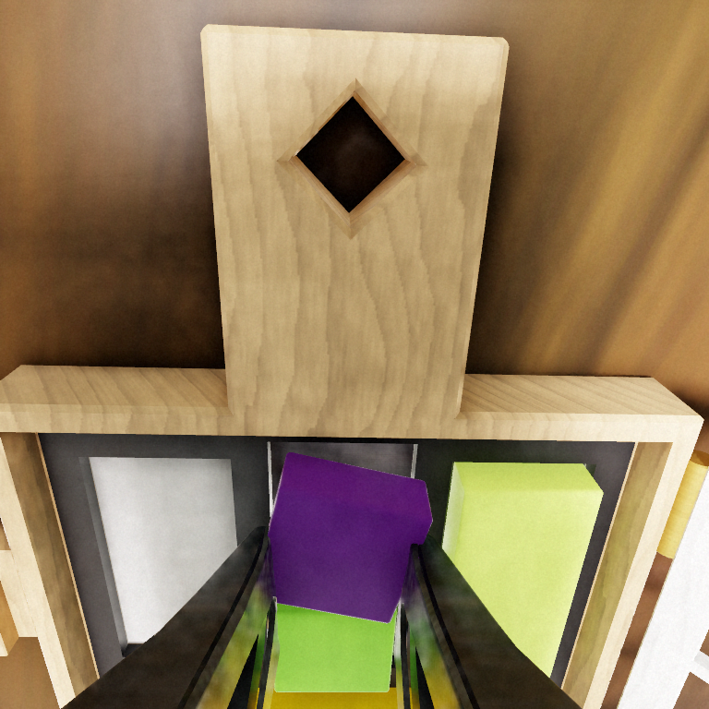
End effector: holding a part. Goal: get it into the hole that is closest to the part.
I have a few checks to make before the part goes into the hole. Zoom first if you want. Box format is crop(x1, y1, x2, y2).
crop(170, 340, 470, 640)
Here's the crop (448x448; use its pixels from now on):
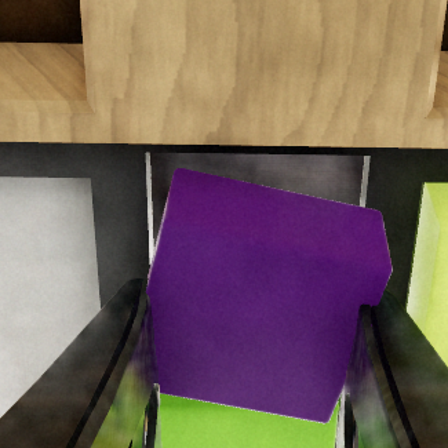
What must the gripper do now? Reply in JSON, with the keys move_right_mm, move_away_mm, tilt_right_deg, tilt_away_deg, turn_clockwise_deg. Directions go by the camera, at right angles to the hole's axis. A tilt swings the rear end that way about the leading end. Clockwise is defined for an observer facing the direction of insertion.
{"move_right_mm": 0.1, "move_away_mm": 0.0, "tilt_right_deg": 2, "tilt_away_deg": -1, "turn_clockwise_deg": -13}
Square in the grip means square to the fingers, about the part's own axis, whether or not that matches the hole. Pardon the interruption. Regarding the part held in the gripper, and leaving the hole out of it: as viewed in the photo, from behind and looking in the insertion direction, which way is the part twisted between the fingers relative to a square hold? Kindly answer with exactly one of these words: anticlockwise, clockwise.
clockwise
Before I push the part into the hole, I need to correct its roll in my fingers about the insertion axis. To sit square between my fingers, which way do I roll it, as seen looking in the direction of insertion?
Counterclockwise
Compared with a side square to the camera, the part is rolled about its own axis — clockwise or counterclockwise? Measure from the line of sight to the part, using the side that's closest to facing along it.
Clockwise
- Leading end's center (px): (254, 267)
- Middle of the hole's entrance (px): (255, 243)
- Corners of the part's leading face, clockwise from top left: (175, 163), (383, 208), (324, 357), (136, 321)
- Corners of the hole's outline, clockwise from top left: (144, 151), (371, 154), (354, 324), (151, 323)
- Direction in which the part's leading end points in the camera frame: [0.00, -0.42, 0.91]
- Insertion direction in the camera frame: [-0.03, -0.41, 0.91]
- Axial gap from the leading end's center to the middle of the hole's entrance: 4.8 mm
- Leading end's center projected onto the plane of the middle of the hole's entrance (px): (254, 243)
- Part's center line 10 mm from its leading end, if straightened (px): (254, 324)
